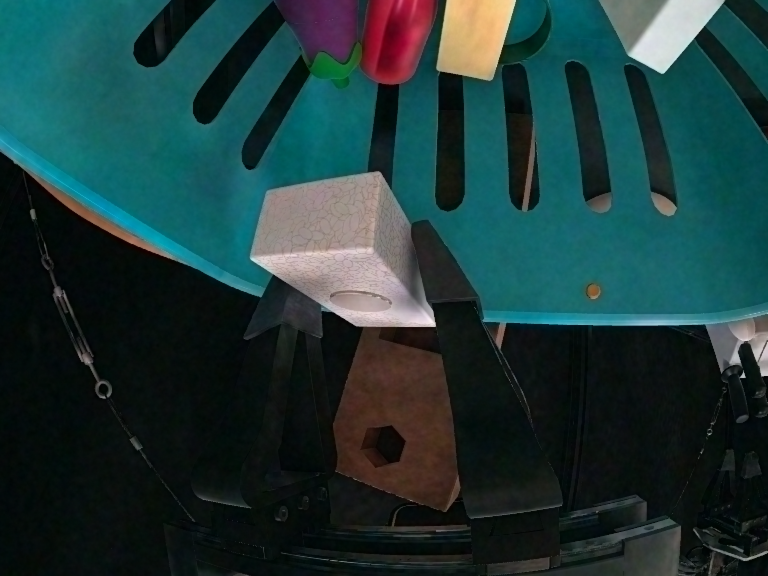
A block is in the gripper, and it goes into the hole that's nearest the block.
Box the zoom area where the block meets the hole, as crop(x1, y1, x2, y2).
crop(280, 160, 520, 400)
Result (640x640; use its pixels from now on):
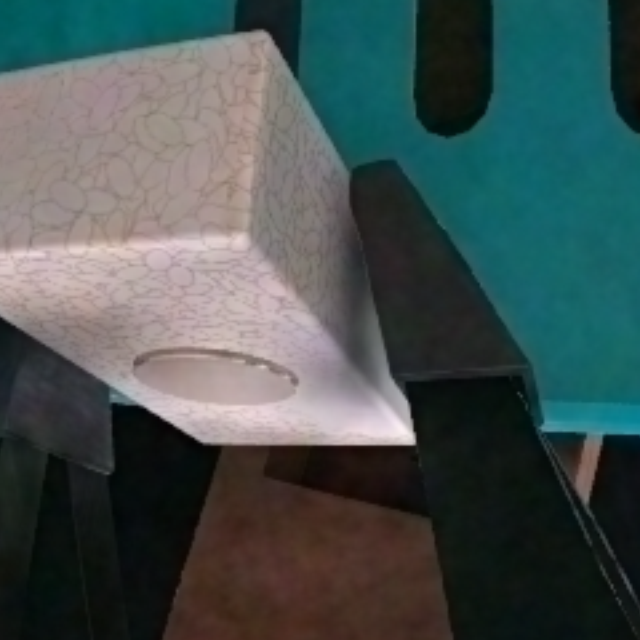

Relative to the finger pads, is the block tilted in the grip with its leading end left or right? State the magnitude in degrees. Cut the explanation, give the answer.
1° right
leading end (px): (312, 377)
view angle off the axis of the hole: 20°
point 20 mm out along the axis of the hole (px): (337, 405)
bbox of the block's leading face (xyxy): [201, 308, 426, 447]

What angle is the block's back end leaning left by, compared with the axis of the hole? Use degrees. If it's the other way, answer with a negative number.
0

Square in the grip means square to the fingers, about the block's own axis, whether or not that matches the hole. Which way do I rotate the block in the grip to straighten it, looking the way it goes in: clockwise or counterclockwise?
counterclockwise

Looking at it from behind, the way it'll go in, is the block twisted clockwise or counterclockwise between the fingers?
clockwise

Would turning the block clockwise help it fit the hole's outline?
Yes.

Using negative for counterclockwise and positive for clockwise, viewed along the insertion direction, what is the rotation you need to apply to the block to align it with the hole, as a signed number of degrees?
+12°

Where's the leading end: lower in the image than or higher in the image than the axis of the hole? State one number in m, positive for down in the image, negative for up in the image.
-0.0035

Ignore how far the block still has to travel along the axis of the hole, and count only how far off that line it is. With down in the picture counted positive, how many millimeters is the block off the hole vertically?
-3.5 mm
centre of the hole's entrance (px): (370, 438)

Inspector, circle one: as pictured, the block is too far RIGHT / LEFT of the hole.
Left
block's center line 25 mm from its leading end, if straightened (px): (252, 318)
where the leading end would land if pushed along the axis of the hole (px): (355, 419)
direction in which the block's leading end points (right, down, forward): [0.33, 0.33, 0.88]
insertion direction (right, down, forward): [0.33, 0.33, 0.88]
